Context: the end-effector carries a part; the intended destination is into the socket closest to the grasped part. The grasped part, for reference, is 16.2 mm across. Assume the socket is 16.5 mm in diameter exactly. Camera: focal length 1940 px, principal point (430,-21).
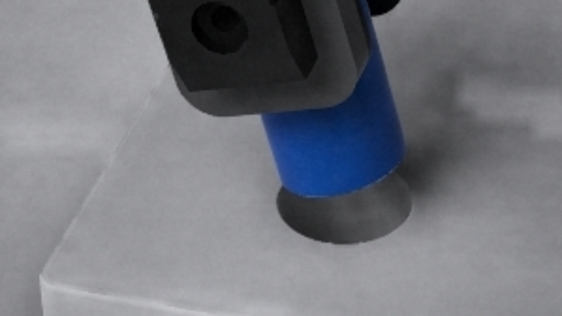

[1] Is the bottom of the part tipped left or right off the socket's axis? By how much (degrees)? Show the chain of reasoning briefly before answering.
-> Bottom at (344,163)
10 mm back along its center line: (323,93)
If it were straight, that would be at (344,97)
The difference has a component of 20.8 px left
At about 8.28 px/mm, that's 20.8 / 8.28 = 2.5 mm
Its rear end leans asin(2.5 / 10) = 14° that way, so its bottom points right
So: right, 14°
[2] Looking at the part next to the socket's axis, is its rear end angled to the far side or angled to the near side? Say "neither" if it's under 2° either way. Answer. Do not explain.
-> far side
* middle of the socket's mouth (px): (345,199)
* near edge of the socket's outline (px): (345,243)
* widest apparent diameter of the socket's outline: 134 px
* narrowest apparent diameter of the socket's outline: 84 px
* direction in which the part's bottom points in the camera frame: [0.23, 0.88, 0.41]
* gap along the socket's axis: 6.2 mm
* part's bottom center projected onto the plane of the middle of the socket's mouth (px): (343,203)
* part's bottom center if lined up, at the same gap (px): (345,160)
